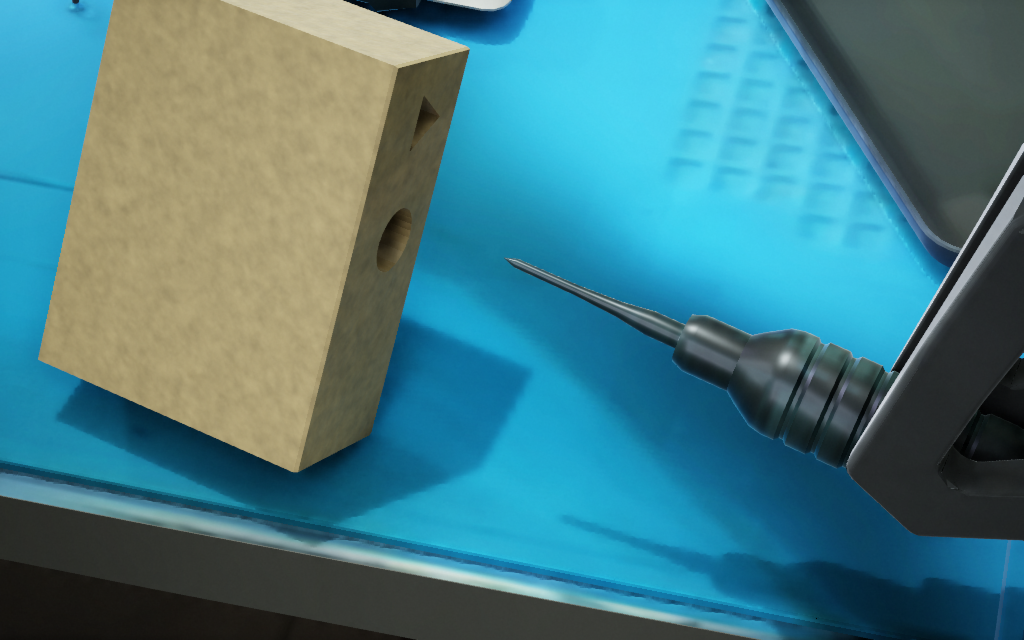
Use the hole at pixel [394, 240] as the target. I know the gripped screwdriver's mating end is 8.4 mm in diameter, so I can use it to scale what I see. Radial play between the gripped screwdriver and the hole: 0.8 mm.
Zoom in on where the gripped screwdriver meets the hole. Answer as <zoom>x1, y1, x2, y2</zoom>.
<zoom>150, 0, 700, 550</zoom>
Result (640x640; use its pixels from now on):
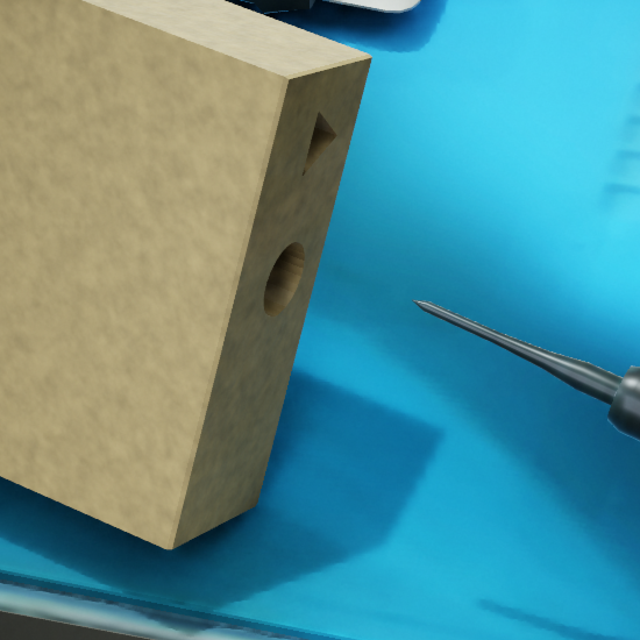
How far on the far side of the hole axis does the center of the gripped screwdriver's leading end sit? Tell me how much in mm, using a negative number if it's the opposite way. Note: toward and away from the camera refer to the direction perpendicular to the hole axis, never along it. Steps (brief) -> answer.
Leading end at (411,299), hole at (284,279)
Gap along the axis ≈ 19.8 mm
Pushed straight in, it lands at (269,243)
Its miss has a component of 27.1 px nearer to the camera
Scale that way ≈ 3.1 px/mm
Offset = 27.1 / 3.1 = 8.7 mm
So: -8.7
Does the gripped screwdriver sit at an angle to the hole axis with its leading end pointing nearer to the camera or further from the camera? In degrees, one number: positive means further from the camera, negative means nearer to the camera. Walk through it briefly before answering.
If it were straight, the gripped screwdriver would be seen about 70° from end-on
It's seen about 80° from end-on
Its rear end leans 80 - 70 = 10° further from the camera, so its leading end points nearer to the camera
So: -10
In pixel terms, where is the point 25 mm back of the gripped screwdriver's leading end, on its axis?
(601,384)
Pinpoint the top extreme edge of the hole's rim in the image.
(299,242)
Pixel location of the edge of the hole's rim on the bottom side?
(269,316)
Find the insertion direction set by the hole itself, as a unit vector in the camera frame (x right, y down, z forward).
[-0.87, -0.36, 0.33]
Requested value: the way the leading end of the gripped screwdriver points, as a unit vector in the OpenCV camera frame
[-0.90, -0.41, 0.16]
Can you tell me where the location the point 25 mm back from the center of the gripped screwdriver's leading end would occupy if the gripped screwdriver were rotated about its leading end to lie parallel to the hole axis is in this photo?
(598,374)
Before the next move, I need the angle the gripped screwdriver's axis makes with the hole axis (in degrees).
10 degrees
